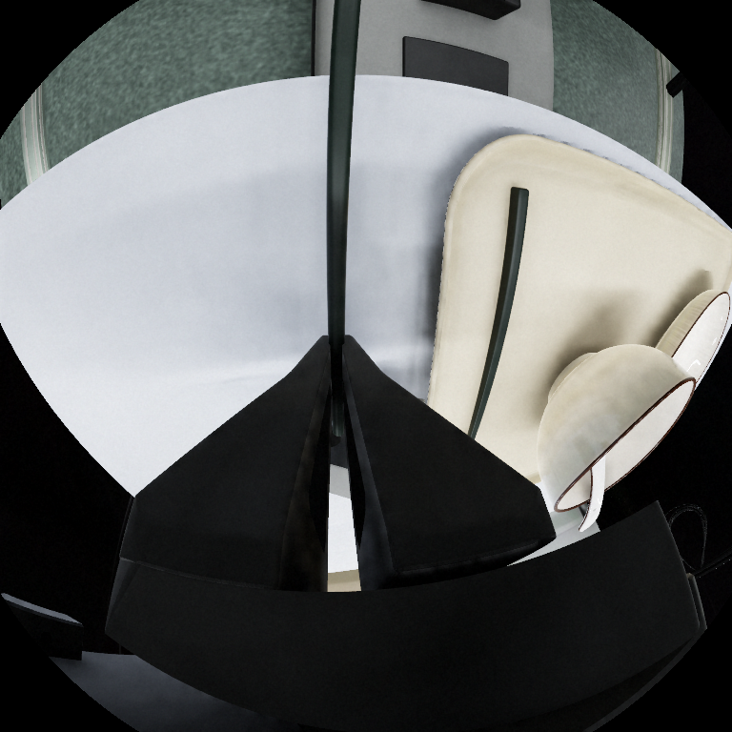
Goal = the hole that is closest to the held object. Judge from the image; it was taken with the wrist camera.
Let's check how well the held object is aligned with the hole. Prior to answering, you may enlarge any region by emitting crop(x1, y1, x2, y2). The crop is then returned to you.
crop(290, 370, 390, 470)
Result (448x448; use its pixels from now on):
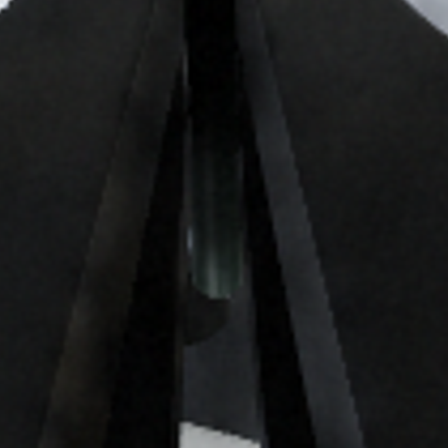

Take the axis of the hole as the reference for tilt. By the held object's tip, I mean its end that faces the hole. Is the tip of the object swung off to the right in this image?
No.

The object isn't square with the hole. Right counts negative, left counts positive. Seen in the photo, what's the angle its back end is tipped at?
-5°

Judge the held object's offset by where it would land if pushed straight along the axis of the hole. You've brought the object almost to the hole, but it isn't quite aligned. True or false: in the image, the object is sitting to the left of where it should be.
False

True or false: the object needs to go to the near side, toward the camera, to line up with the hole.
False

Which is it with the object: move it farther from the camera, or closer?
Move it farther from the camera, 1.0 mm.

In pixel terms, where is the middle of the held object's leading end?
(217, 282)

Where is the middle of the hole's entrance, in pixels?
(183, 306)

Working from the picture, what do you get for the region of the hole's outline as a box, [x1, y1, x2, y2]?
[135, 268, 232, 345]

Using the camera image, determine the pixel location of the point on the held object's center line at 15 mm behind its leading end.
(214, 162)

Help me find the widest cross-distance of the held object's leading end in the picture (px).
52

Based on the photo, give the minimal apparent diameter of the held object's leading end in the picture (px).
40

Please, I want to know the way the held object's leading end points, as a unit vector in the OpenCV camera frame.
[-0.05, 0.77, 0.64]

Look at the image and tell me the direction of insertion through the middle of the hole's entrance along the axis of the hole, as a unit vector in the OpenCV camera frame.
[0.04, 0.78, 0.63]

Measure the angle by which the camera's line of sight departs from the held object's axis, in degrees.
37

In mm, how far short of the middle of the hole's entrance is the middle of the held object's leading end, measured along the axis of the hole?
3.7 mm

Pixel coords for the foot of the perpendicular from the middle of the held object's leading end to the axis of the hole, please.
(178, 279)

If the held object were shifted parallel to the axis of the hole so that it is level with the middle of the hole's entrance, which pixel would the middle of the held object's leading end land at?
(222, 309)
